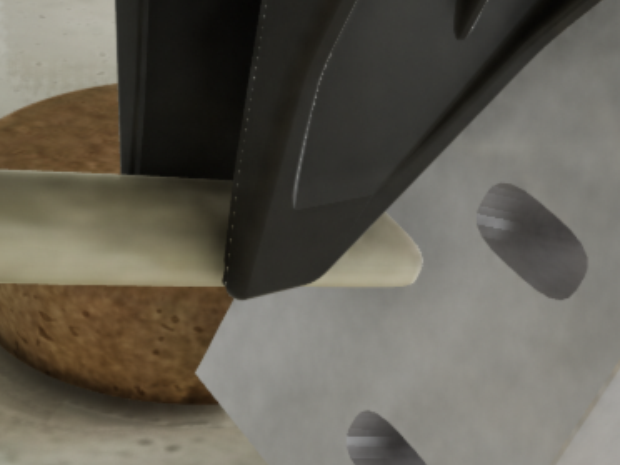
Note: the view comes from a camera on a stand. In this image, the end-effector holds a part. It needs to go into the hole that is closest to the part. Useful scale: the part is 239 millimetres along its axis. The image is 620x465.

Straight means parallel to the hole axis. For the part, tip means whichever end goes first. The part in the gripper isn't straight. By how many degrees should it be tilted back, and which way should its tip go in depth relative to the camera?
3.1°, tip away from the camera

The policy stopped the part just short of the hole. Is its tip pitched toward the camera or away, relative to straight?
Its tip is pitched toward the camera.

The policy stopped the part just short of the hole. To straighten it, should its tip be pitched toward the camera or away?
Its tip should be pitched away from the camera.

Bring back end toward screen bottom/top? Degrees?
Toward screen top, 6.1°

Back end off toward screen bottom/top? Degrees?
Toward screen bottom, 6.1°

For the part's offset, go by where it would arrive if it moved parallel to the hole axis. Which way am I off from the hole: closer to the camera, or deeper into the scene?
Deeper into the scene.

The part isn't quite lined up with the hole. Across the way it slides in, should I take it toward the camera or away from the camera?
toward

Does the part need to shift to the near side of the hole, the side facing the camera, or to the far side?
near

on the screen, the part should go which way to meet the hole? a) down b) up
b
